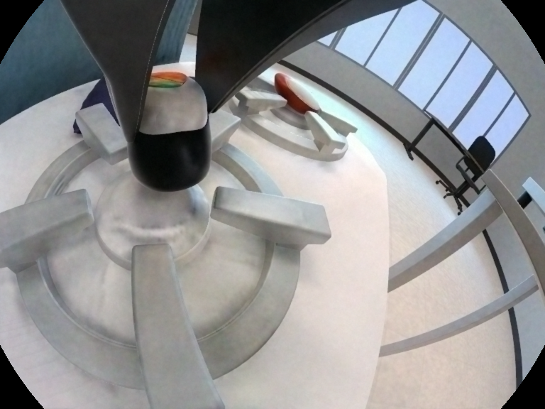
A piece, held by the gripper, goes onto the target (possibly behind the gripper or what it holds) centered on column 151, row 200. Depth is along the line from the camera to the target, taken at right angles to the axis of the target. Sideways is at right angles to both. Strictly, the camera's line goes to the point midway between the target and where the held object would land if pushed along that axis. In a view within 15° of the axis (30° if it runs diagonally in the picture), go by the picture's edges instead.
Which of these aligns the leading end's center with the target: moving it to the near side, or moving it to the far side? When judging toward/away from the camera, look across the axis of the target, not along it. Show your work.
Leading end at (169, 160), target at (151, 200)
Gap along the axis ≈ 13.2 mm
Pushed straight on, it lands at (167, 185)
Its miss has a component of 14.1 px to the far side
Scale that way ≈ 1.93 px/mm
Offset = 14.1 / 1.93 = 7.3 mm
So: near side

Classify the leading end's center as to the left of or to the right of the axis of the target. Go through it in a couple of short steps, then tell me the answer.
Leading end at (169, 160), target at (151, 200)
Gap along the axis ≈ 13.2 mm
Pushed straight on, it lands at (167, 185)
Its miss has a component of 16.3 px right
Scale that way ≈ 2.45 px/mm
Offset = 16.3 / 2.45 = 6.7 mm
So: right

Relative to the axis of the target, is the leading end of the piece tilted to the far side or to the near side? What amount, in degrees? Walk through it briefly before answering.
Leading end at (169, 160)
20 mm back along its center line: (170, 109)
If it were straight, that would be at (174, 111)
The difference has a component of 1.9 px to the far side
At about 1.45 px/mm, that's 1.9 / 1.45 = 1.3 mm
Its upper end leans asin(1.3 / 20) = 4° that way, so its leading end points to the near side
So: 4 degrees to the near side

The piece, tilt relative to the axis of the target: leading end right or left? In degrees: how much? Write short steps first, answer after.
Leading end at (169, 160)
20 mm back along its center line: (170, 109)
If it were straight, that would be at (174, 111)
The difference has a component of 4.1 px left
At about 3.14 px/mm, that's 4.1 / 3.14 = 1.3 mm
Its upper end leans asin(1.3 / 20) = 4° that way, so its leading end points right
So: 4 degrees right
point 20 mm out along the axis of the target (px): (150, 158)
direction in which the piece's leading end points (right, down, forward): [-0.30, 0.67, 0.68]
